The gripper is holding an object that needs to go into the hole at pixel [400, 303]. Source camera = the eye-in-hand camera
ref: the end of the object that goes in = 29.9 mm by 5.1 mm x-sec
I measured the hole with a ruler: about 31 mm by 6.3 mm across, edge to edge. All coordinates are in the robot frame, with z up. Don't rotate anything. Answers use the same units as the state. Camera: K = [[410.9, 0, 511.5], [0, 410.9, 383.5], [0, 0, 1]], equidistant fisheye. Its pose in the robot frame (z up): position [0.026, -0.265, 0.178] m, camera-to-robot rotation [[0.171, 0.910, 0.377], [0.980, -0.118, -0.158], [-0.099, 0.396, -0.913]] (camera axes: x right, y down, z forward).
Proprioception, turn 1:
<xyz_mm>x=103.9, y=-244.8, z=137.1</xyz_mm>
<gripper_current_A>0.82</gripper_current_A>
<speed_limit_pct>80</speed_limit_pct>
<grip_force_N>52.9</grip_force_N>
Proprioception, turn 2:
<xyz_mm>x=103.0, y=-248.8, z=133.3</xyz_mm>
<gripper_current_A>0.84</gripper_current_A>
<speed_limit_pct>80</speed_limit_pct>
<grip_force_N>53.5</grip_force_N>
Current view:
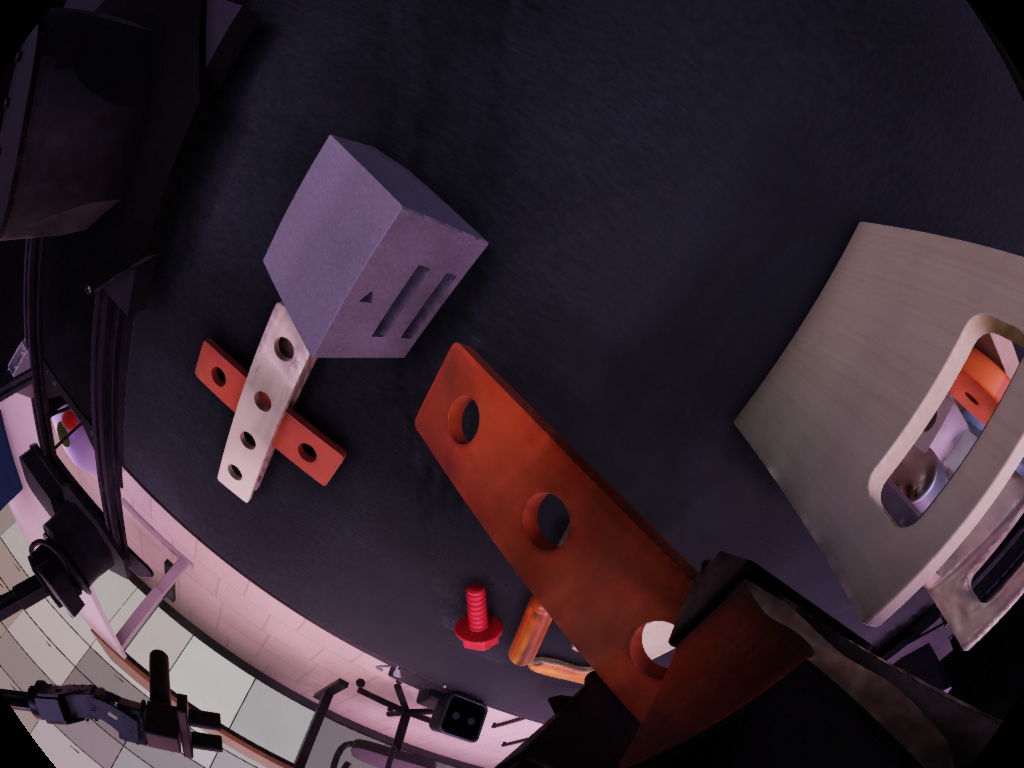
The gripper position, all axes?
x=103.0, y=-248.8, z=133.3

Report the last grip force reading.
53.5 N

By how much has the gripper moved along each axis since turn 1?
x=-0.9, y=-4.0, z=-3.8

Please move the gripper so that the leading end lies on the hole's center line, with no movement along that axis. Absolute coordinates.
x=102.8, y=-244.3, z=128.4
